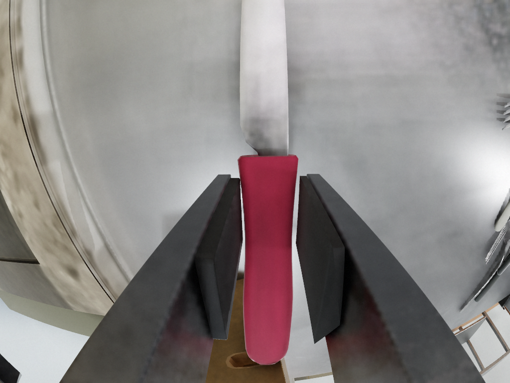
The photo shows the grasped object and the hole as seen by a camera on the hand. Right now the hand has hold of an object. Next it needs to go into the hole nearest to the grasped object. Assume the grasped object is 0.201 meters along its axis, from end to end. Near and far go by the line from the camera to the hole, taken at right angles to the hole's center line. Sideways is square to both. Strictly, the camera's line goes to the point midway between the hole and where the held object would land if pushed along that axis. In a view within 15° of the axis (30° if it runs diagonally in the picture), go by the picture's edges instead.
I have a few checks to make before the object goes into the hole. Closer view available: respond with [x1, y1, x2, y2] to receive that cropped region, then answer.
[120, 153, 350, 383]
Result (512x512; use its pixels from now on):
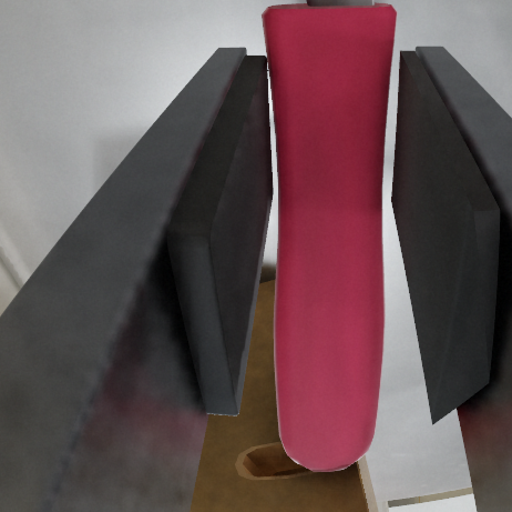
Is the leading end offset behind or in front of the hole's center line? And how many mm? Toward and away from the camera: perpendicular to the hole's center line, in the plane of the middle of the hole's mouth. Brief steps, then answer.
Leading end at [326, 464], hole at [286, 459]
Gap along the axis ≈ 3.5 mm
Pushed straight in, it lands at [330, 469]
Its miss has a component of 32.2 px toward the viewer
Scale that way ≈ 3.56 px/mm
Offset = 32.2 / 3.56 = 9.0 mm
=> In front, 9.0 mm
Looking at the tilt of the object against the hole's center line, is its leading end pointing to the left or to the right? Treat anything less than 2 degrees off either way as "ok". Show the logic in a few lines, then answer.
Leading end at [326, 464]
50 mm back along its center line: [331, 308]
If it were straight, that would be at [253, 348]
The difference has a component of 88.1 px to the right
At about 6.0 px/mm, that's 88.1 / 6.0 = 14.7 mm
Its tail end leans asin(14.7 / 50) = 17° that way, so its leading end points to the left
=> Left
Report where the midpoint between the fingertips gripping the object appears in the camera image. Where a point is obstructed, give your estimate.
[331, 127]
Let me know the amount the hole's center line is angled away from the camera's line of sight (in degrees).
29 degrees
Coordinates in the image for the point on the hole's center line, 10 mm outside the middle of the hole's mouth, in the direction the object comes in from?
[273, 443]
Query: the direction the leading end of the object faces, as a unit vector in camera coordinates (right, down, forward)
[0.02, 0.96, 0.28]
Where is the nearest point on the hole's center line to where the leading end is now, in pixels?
[281, 453]
